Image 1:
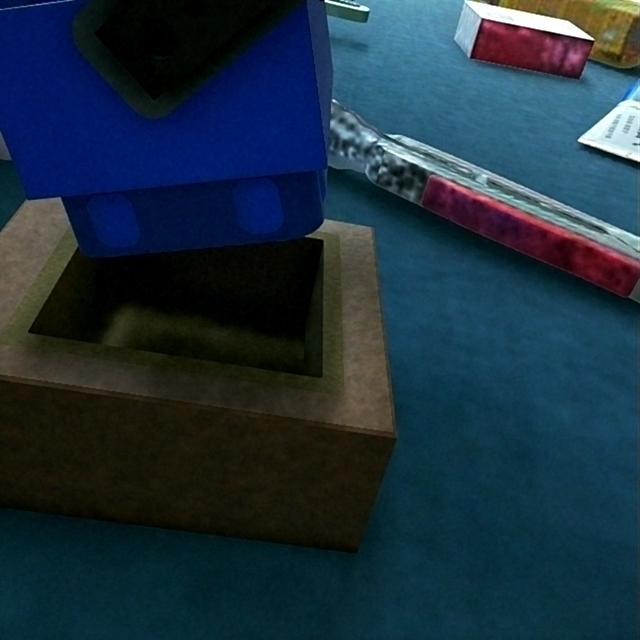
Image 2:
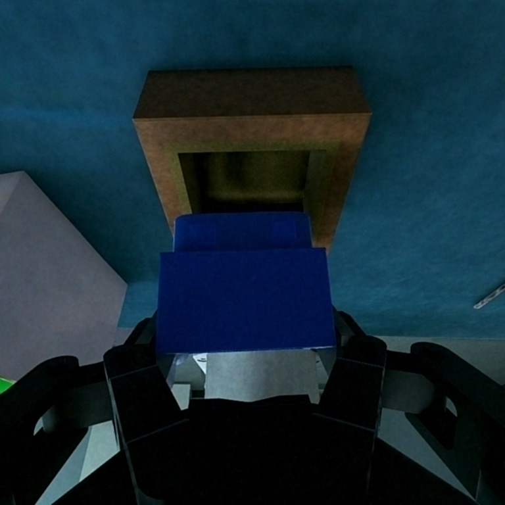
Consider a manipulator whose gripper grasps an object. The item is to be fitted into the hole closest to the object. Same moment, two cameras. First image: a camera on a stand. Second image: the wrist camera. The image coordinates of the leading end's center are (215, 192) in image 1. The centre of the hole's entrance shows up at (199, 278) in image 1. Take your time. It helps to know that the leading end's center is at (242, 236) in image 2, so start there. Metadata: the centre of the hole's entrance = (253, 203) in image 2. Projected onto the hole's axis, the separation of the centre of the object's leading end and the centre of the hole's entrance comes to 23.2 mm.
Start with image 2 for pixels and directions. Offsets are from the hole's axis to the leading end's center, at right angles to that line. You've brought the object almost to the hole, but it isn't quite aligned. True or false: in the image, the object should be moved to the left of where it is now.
False
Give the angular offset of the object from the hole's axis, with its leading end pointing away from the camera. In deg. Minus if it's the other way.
-18
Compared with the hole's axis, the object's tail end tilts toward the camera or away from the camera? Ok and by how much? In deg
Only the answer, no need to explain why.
away, 18°
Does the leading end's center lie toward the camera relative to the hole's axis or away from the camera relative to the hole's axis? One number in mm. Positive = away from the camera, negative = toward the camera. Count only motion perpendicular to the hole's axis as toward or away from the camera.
-0.9
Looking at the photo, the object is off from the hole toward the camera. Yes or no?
Yes
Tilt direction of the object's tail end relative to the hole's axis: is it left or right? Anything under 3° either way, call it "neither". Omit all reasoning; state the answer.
neither
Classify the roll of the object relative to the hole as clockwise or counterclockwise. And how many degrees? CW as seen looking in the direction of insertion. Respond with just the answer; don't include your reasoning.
clockwise, 1°
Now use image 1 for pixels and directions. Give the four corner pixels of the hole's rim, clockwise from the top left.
(104, 201), (323, 239), (322, 378), (26, 332)
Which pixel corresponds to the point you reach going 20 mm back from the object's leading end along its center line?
(197, 116)
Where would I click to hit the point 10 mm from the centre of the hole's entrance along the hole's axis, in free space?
(203, 246)
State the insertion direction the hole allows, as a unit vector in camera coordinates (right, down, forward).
[-0.19, 0.80, 0.56]
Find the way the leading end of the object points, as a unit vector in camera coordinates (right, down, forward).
[0.13, 0.80, 0.58]
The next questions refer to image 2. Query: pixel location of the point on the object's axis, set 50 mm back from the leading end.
(246, 341)
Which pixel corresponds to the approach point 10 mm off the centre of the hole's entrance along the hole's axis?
(253, 217)
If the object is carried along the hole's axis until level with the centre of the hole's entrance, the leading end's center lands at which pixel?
(242, 202)
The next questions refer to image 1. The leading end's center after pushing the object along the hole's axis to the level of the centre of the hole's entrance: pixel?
(206, 268)
